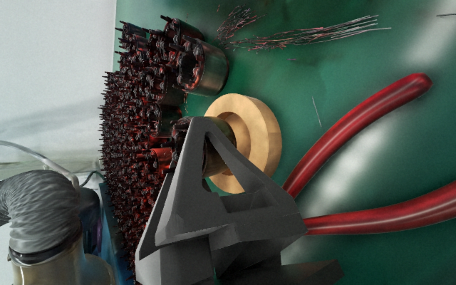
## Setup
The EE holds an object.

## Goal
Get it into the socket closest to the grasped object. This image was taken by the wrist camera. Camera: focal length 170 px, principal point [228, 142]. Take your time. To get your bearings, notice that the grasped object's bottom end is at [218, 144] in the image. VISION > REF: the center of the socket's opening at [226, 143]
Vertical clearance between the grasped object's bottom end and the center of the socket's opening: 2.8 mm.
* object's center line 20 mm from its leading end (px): [198, 147]
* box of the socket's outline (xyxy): [207, 111, 250, 175]
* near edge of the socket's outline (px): [250, 142]
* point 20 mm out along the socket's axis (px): [207, 144]
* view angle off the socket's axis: 48 degrees
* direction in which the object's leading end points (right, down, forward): [0.73, -0.10, 0.68]
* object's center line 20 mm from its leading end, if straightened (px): [198, 145]
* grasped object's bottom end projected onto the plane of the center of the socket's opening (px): [220, 144]
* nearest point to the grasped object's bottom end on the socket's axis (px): [223, 143]
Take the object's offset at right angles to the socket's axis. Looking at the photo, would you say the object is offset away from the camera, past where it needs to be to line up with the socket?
Yes
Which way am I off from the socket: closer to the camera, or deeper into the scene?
Deeper into the scene.
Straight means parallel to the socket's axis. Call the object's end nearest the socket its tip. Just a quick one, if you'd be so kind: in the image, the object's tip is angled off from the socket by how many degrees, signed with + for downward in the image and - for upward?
-4°
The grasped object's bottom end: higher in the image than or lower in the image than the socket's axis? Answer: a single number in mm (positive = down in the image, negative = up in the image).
0.5
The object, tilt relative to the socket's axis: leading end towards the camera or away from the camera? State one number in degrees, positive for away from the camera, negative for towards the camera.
-1
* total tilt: 4 degrees
